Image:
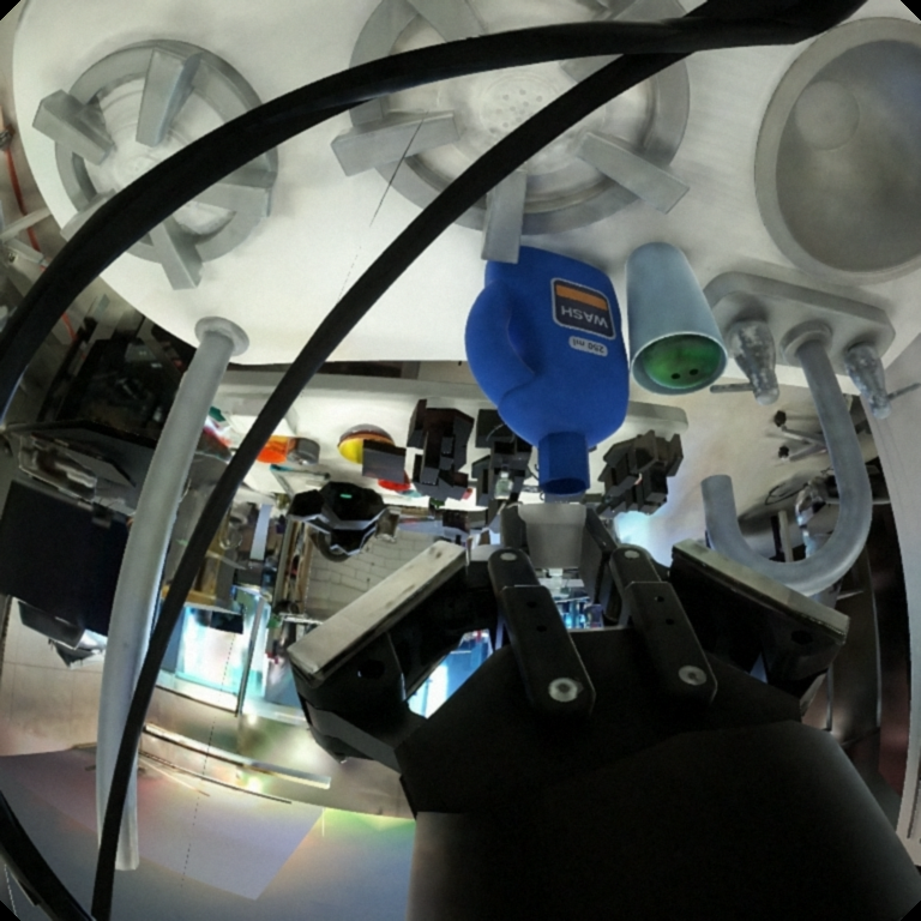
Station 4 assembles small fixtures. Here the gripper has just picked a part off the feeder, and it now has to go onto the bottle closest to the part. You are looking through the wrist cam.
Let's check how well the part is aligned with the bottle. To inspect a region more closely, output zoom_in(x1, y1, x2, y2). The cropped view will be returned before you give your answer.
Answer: zoom_in(490, 460, 630, 600)
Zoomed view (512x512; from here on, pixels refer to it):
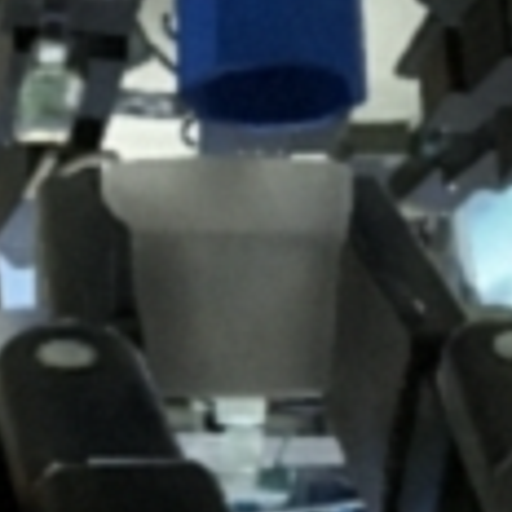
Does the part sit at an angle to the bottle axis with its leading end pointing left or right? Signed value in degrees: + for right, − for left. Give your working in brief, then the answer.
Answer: Leading end at (226, 168)
20 mm back along its center line: (223, 365)
If it were straight, that would be at (225, 361)
The difference has a component of 2.7 px left
At about 10.07 px/mm, that's 2.7 / 10.07 = 0.3 mm
Its rear end leans asin(0.3 / 20) = 1° that way, so its leading end points right
=> +1
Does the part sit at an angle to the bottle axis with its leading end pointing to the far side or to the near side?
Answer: Near side
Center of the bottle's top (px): (273, 96)
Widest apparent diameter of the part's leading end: 249 px
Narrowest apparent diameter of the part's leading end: 26 px
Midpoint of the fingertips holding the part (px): (206, 253)
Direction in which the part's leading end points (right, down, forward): [0.03, -0.98, 0.20]
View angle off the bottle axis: 68°
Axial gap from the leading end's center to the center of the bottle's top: 7.9 mm
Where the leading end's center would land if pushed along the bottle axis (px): (225, 95)
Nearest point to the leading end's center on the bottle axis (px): (275, 169)
